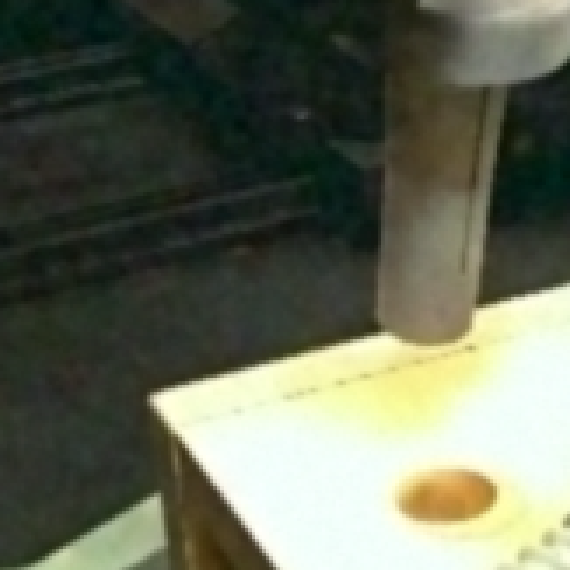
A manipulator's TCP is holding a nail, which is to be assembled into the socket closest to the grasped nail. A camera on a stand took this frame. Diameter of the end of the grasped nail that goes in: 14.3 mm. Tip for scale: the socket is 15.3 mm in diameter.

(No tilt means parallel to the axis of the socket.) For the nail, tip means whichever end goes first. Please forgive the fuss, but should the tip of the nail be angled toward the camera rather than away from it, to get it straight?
Yes
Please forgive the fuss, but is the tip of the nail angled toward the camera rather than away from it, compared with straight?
No
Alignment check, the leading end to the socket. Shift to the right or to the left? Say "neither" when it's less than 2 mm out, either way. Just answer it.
neither
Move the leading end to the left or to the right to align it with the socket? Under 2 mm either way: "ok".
ok
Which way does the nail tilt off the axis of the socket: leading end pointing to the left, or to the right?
left
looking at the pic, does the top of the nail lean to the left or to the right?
right
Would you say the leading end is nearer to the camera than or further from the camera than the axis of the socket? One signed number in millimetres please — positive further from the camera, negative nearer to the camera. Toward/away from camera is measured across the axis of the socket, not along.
11.0
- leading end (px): (424, 320)
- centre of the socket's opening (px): (445, 494)
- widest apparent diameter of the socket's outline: 105 px
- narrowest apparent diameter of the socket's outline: 56 px
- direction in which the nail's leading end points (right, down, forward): [-0.07, 0.84, 0.54]
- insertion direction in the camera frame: [0.06, 0.89, 0.45]
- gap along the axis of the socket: 23.0 mm
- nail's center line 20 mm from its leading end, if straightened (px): (417, 193)
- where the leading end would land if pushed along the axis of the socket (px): (432, 456)
